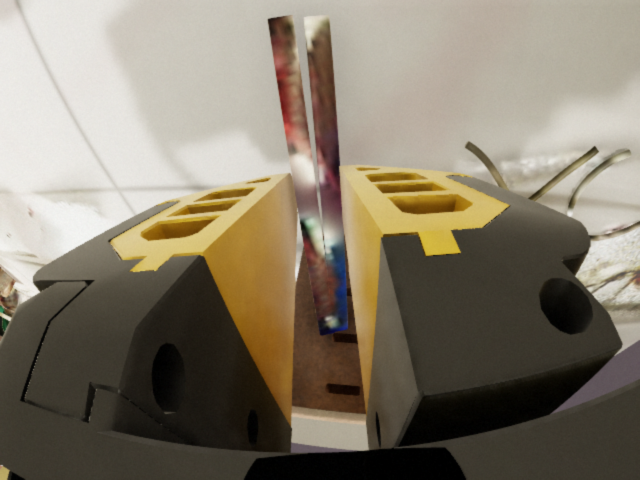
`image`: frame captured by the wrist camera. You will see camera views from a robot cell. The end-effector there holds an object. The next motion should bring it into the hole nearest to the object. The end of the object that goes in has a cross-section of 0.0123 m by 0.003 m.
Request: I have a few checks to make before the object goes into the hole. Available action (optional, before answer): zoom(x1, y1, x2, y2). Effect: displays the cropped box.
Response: zoom(250, 200, 410, 360)
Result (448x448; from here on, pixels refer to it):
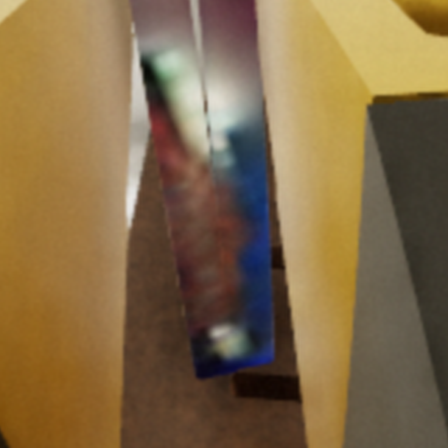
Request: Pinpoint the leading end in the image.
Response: (234,365)
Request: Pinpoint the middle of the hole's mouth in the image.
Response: (277,387)
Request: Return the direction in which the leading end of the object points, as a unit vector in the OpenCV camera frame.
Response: [0.10, 0.83, 0.55]
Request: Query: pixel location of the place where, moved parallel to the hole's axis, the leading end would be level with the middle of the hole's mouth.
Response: (236,377)
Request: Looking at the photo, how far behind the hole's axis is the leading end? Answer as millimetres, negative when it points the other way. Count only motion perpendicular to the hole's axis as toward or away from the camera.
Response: 2.2
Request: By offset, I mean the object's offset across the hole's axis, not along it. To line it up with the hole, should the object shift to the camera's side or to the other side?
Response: the camera's side
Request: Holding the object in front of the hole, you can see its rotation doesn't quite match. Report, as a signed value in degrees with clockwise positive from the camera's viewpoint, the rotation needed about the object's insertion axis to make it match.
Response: +19 degrees
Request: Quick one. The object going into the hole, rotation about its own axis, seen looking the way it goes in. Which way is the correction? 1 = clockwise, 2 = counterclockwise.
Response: 1
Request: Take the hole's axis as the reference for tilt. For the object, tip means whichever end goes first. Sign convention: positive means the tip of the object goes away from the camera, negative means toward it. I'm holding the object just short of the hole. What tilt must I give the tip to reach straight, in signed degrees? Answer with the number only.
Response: 19
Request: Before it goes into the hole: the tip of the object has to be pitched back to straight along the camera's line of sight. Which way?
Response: Away from the lens
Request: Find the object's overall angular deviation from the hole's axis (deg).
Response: 19
